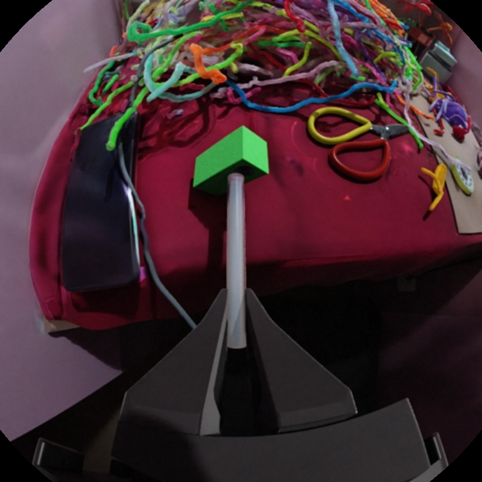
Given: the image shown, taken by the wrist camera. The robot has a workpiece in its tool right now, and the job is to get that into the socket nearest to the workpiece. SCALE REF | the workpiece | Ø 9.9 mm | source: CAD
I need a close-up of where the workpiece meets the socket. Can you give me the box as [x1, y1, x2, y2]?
[190, 150, 290, 250]
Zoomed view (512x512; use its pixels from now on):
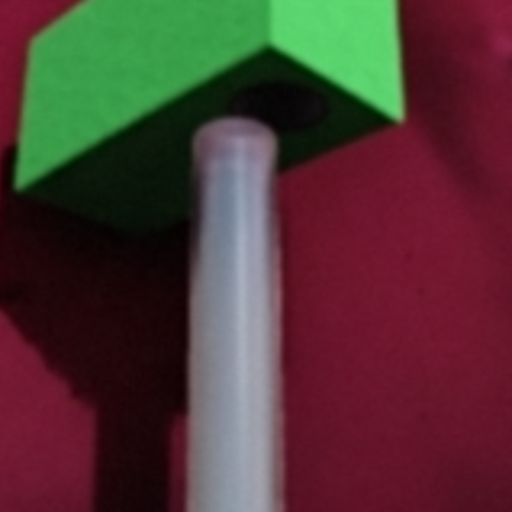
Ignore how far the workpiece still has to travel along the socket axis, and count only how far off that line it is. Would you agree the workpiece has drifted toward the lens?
No
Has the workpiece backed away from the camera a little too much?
Yes
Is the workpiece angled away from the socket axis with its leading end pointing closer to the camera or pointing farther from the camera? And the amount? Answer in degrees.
5° farther
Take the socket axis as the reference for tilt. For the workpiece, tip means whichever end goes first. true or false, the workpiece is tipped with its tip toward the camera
false
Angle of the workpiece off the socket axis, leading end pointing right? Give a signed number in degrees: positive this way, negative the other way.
-1
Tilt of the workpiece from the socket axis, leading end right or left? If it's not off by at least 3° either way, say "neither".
neither
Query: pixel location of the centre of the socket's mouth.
(277, 108)
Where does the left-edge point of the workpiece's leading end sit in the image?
(193, 142)
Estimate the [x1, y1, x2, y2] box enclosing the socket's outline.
[234, 84, 321, 130]
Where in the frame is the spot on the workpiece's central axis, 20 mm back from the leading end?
(234, 287)
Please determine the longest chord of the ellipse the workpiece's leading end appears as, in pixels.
82
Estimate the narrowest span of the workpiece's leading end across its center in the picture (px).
46
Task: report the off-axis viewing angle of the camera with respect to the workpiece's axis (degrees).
55
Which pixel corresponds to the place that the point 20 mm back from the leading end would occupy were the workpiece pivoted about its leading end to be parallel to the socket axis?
(232, 292)
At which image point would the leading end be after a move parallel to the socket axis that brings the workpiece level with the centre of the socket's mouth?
(234, 115)
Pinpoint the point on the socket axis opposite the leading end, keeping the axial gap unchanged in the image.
(278, 134)
